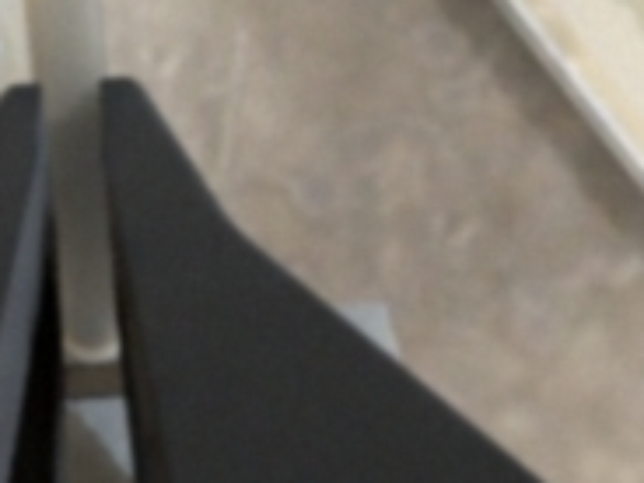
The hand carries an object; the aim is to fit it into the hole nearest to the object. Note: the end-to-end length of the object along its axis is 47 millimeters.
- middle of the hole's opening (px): (100, 380)
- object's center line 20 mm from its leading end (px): (79, 184)
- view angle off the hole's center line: 51°
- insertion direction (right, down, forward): [0.11, 0.81, 0.57]
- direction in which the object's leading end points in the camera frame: [0.09, 0.81, 0.58]
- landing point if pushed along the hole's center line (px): (100, 395)
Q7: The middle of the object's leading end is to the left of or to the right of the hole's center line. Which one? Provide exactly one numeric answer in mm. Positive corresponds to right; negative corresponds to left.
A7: -0.2
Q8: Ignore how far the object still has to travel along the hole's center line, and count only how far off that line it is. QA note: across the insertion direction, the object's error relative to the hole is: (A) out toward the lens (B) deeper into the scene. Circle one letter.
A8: A
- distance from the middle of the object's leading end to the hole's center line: 2.2 mm
